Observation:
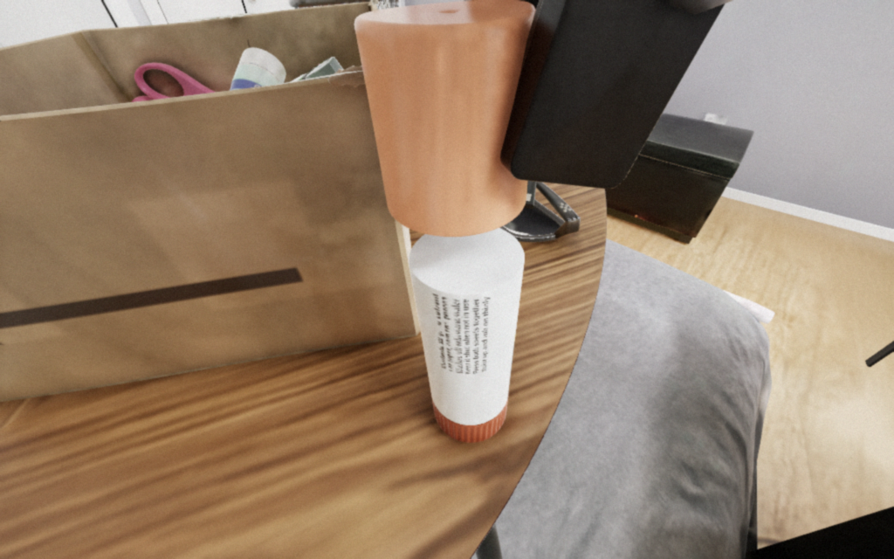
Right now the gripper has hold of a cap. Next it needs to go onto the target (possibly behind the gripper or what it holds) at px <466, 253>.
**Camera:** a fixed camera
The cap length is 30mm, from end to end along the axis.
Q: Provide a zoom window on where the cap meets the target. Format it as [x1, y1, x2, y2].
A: [220, 0, 710, 490]
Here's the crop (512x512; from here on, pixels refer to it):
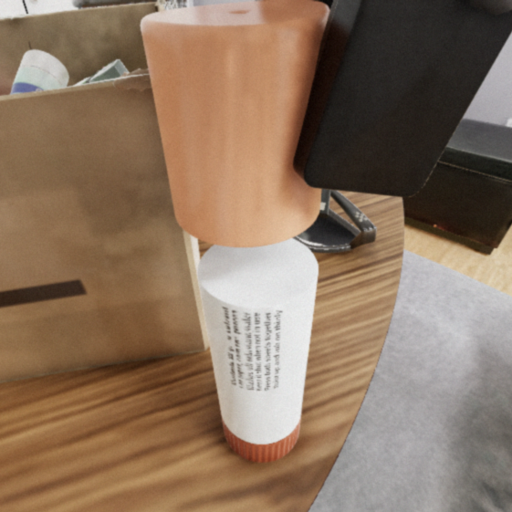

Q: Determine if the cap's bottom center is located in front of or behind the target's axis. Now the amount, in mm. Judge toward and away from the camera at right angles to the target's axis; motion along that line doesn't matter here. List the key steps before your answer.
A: Bottom at (246, 205), target at (257, 264)
Gap along the axis ≈ 15.3 mm
Pushed straight on, it lands at (249, 267)
Its miss has a component of 2.4 px toward the viewer
Scale that way ≈ 2.8 px/mm
Offset = 2.4 / 2.8 = 0.9 mm
Answer: 0.9 mm in front

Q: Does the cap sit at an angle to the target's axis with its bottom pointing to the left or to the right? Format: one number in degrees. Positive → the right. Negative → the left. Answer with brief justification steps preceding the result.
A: Bottom at (246, 205)
20 mm back along its center line: (242, 90)
If it were straight, that would be at (241, 90)
The difference has a component of 1.1 px to the right
At about 6.45 px/mm, that's 1.1 / 6.45 = 0.2 mm
Its rear end leans asin(0.2 / 20) = 1° that way, so its bottom points to the left
Answer: -1
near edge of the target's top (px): (259, 307)
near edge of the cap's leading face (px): (247, 248)
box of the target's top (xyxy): [197, 232, 319, 307]
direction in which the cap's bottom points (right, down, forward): [0.05, 0.72, 0.69]
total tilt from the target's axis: 1 degree
